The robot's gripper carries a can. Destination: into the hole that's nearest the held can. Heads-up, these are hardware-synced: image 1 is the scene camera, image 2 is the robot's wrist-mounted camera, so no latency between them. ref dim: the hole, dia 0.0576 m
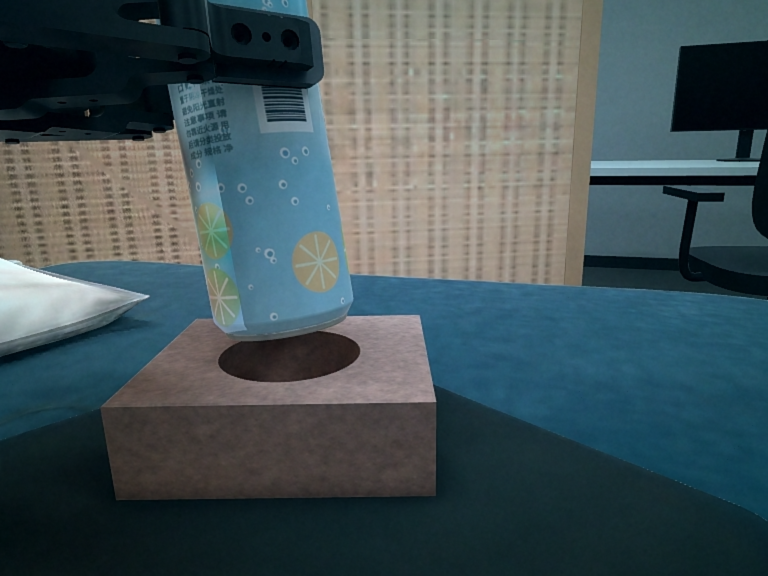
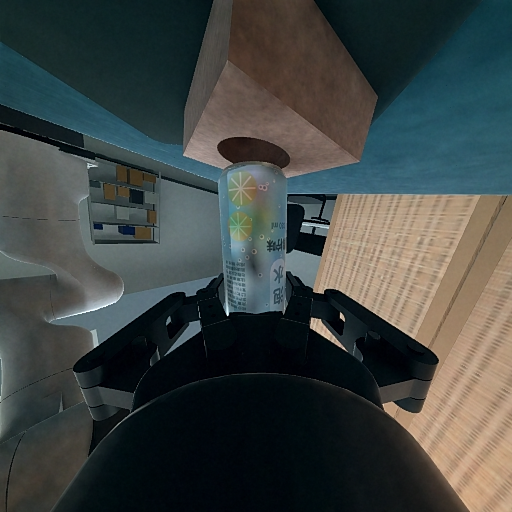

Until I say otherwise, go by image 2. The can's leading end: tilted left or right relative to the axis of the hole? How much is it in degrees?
Left, 9 deg

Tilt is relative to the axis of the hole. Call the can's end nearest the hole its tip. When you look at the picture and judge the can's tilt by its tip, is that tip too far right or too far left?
The tip is too far left.

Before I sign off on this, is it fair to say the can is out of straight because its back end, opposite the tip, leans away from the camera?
No

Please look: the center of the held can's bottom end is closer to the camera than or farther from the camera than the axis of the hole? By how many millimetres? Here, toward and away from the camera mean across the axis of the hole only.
0 mm
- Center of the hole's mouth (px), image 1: (290, 353)
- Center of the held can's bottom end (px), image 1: (288, 326)
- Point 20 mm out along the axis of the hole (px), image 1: (287, 306)
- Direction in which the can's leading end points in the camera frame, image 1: [0.14, 0.98, 0.14]
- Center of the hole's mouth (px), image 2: (254, 157)
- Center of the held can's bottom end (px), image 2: (252, 173)
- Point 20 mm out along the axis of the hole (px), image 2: (250, 184)
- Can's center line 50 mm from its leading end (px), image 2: (253, 236)
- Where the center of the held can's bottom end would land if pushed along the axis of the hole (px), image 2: (254, 157)
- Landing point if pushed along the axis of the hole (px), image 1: (289, 352)
